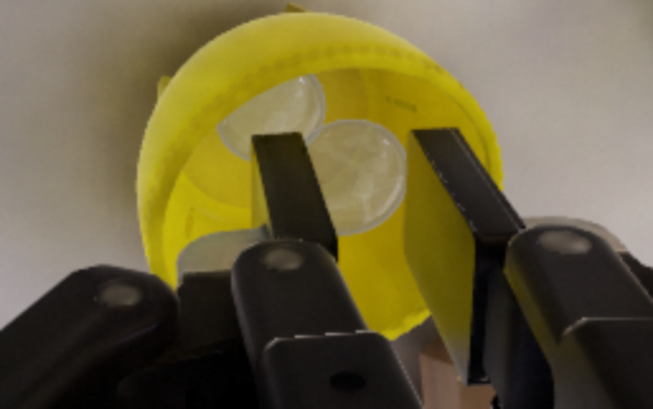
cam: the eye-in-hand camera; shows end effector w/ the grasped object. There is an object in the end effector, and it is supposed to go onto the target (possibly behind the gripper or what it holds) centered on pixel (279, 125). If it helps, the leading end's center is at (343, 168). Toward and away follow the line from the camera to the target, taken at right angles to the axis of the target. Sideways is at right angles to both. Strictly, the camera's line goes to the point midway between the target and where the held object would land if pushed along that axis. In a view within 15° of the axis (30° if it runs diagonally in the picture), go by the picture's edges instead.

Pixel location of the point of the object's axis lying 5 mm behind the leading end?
(349, 187)
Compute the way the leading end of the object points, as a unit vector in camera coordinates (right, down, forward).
[-0.04, -0.56, 0.83]
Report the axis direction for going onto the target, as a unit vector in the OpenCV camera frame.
[-0.19, -0.49, 0.85]
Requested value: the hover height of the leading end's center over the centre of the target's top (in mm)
23.7 mm
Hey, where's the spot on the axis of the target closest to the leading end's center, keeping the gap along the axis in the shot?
(322, 197)
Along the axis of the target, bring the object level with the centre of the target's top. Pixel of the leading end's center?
(298, 99)
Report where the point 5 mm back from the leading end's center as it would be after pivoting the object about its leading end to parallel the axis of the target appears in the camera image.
(354, 185)
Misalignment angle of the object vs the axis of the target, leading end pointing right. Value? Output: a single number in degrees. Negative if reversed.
10
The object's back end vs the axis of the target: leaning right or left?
left
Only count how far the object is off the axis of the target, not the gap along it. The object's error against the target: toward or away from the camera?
Toward
